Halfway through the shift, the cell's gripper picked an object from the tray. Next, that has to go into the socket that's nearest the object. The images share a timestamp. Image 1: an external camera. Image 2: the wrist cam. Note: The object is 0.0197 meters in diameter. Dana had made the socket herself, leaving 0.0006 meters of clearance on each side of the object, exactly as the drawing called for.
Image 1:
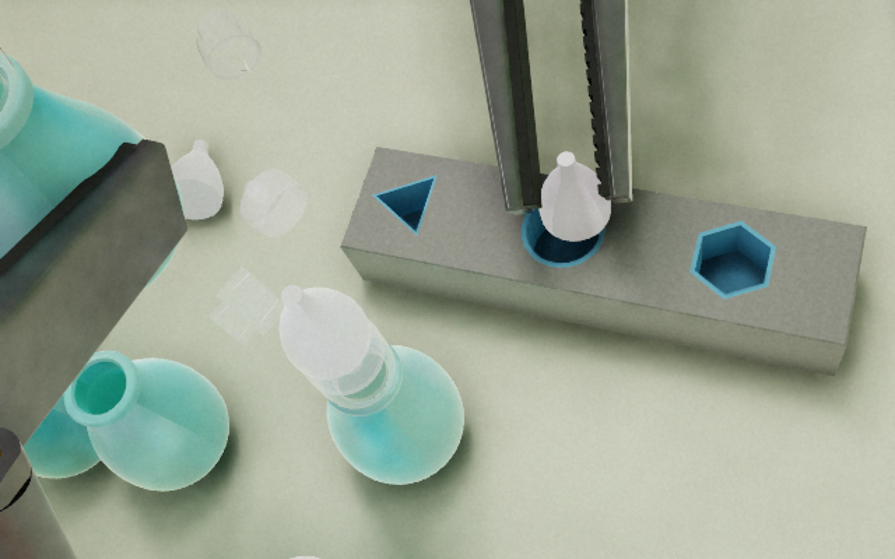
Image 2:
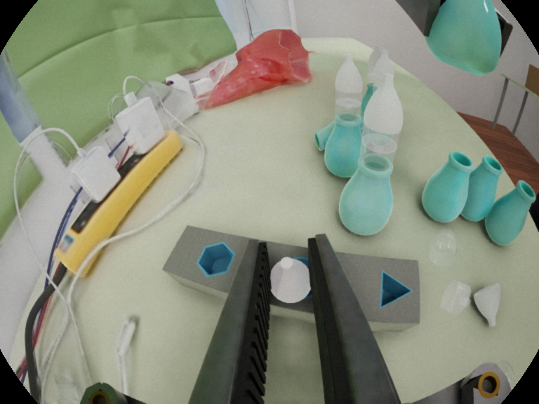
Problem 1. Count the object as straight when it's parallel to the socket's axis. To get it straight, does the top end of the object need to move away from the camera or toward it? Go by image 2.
Away
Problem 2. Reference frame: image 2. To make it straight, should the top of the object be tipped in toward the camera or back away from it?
It should be tipped 4 degrees back away from the camera.
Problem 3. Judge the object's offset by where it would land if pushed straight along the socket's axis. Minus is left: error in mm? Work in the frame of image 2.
-4.3 mm
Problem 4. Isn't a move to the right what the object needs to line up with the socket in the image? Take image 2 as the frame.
Yes
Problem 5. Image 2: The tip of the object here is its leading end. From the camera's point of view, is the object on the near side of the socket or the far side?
The near side.
